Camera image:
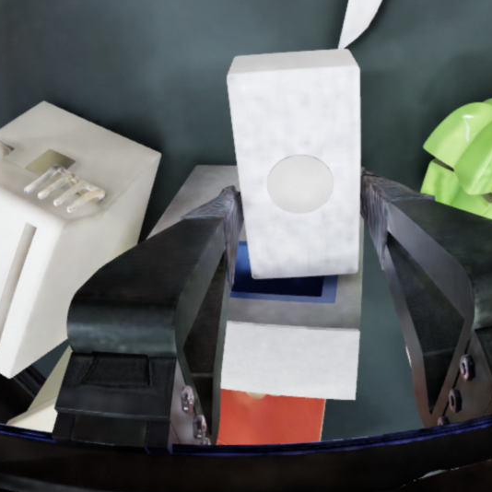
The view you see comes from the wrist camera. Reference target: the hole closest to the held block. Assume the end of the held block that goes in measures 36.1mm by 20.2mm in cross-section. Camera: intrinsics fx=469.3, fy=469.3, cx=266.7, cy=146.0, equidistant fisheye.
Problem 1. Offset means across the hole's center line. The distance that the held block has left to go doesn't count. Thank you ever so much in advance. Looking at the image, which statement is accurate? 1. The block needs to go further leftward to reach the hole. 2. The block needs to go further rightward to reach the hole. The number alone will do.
1
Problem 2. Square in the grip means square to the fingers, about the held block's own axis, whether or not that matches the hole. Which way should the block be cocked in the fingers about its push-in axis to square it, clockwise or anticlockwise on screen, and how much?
anticlockwise, 2°
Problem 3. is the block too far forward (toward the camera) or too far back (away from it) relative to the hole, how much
too far back, 1.2 mm
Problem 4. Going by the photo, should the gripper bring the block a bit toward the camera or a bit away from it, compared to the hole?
A bit toward the camera, 1.2 mm.
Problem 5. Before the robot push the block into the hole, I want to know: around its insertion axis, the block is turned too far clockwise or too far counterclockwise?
Too far counterclockwise
